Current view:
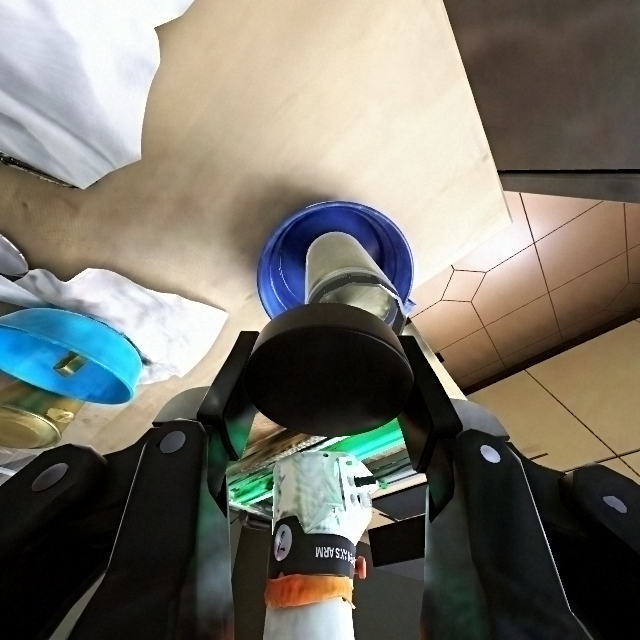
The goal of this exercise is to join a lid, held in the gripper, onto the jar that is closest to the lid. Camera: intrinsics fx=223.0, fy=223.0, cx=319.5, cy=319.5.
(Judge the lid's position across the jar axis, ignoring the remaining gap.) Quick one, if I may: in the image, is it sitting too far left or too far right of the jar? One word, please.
left

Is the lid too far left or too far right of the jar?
left

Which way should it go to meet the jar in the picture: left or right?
Right

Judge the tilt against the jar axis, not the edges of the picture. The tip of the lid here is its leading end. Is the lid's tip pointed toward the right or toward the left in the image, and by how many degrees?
Toward the right, 3°

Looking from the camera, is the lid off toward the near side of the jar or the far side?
Near side
